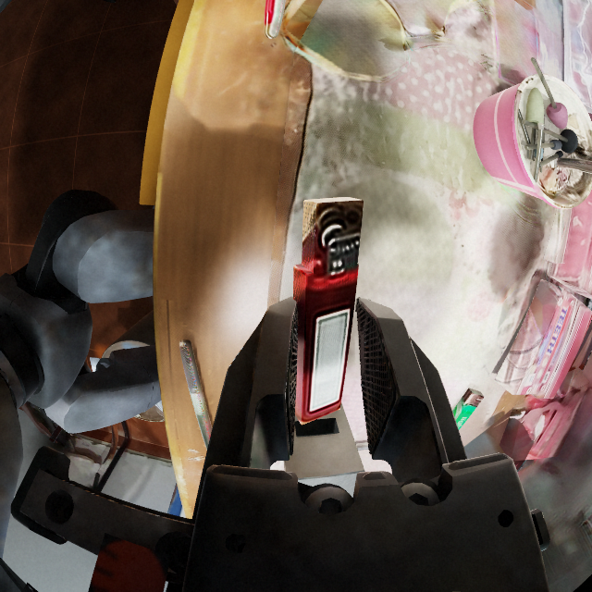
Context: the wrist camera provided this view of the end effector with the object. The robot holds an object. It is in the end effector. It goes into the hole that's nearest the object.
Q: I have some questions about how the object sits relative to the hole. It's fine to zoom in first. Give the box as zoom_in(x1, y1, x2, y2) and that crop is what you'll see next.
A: zoom_in(180, 260, 420, 500)
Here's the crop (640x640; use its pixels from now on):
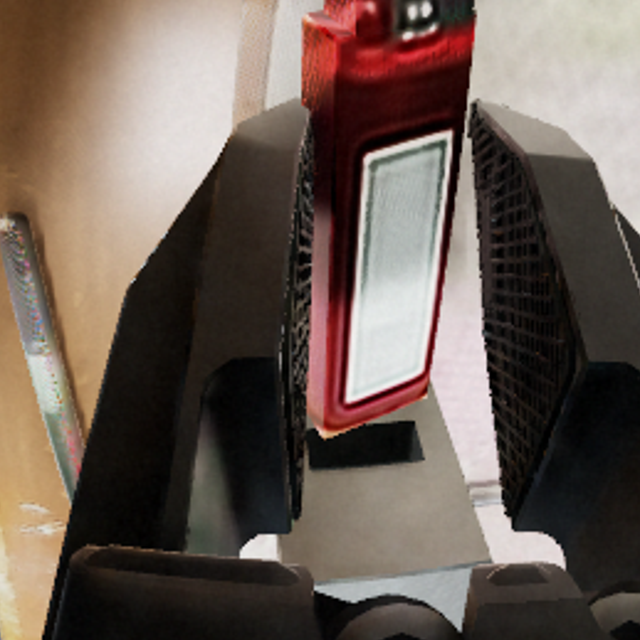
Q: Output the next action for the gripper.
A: Tilt the object's back end 5.8° farther from the camera, pivoting on its leading end. Roll it 19.3° clockwise, as seen from its back end. Move the object 0.5 mm right and 0.5 mm farther from the camera. Then slide it straight in.
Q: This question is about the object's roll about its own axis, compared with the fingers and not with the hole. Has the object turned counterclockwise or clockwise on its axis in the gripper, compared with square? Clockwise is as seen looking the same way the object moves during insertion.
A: counterclockwise
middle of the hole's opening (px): (364, 445)
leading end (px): (363, 402)
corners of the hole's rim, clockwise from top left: (304, 429), (414, 419), (426, 460), (310, 471)
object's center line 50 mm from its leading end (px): (378, 135)
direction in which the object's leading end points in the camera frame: [0.00, 0.90, 0.44]
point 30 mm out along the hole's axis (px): (370, 306)
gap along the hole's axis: 10.8 mm
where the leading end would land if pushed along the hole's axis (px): (361, 447)
